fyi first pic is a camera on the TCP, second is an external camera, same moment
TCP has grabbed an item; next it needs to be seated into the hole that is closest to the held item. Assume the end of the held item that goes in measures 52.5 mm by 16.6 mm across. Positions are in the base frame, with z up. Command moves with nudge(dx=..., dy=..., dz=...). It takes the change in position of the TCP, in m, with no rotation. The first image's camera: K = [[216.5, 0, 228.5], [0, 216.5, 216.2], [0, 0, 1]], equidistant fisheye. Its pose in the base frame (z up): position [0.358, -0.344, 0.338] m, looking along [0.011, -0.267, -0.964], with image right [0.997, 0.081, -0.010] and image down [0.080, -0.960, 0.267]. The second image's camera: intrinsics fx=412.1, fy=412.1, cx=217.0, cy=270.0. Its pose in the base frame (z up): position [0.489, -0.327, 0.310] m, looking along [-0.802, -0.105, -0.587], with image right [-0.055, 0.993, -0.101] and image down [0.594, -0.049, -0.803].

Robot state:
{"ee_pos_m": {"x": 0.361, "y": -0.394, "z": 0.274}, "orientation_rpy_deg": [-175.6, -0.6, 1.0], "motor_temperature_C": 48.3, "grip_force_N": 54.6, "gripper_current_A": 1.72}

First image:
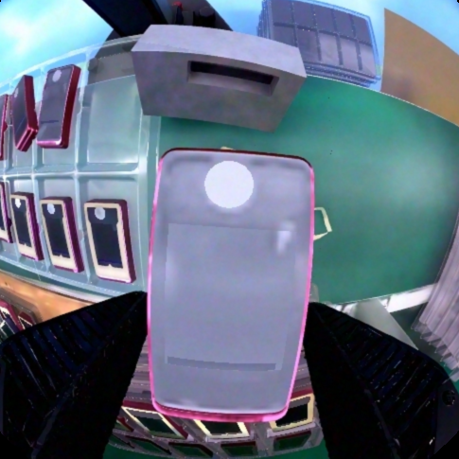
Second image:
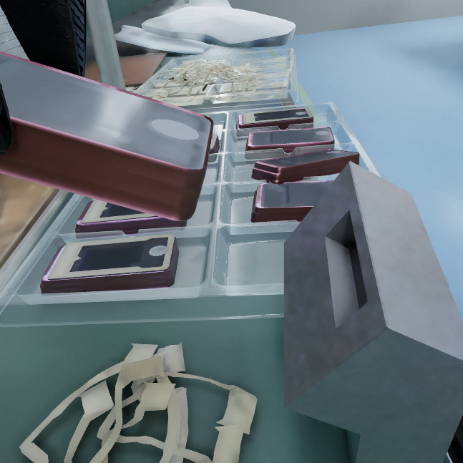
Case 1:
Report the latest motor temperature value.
48.3 C
